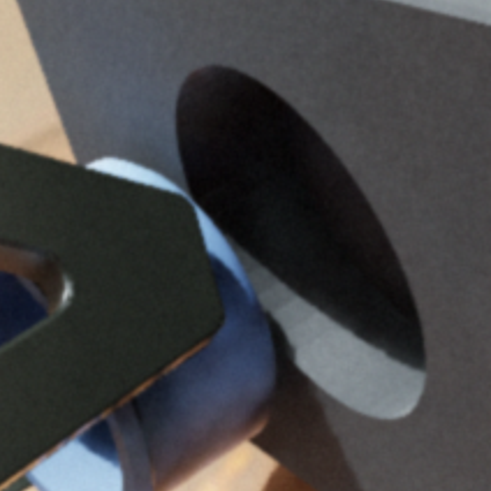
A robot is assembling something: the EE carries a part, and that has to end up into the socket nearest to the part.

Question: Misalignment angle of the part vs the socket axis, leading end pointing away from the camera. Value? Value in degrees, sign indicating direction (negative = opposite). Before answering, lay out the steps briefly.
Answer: Leading end at (183, 291)
10 mm back along its center line: (107, 336)
If it were straight, that would be at (103, 338)
The difference has a component of 3.2 px towards the camera
At about 2.68 px/mm, that's 3.2 / 2.68 = 1.2 mm
Its back end leans asin(1.2 / 10) = 7° that way, so its leading end points away from the camera
Answer: +7
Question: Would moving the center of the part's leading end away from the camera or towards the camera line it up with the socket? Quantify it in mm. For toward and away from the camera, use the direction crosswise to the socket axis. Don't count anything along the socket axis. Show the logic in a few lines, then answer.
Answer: Leading end at (183, 291), socket at (290, 243)
Gap along the axis ≈ 2.4 mm
Pushed straight in, it lands at (201, 280)
Its miss has a component of 94.4 px away from the camera
Scale that way ≈ 3.77 px/mm
Offset = 94.4 / 3.77 = 25.0 mm
Answer: Towards, 25.0 mm
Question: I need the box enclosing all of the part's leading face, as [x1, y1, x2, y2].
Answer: [92, 154, 285, 425]
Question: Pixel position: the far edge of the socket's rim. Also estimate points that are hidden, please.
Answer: (229, 278)
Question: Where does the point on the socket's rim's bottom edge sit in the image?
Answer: (396, 418)
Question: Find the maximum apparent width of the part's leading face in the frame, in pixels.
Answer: 305 px
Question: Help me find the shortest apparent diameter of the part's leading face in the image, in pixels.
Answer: 132 px
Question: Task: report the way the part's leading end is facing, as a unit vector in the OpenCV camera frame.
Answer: [0.80, -0.42, 0.42]
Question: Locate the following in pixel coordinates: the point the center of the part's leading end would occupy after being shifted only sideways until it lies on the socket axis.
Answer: (269, 256)
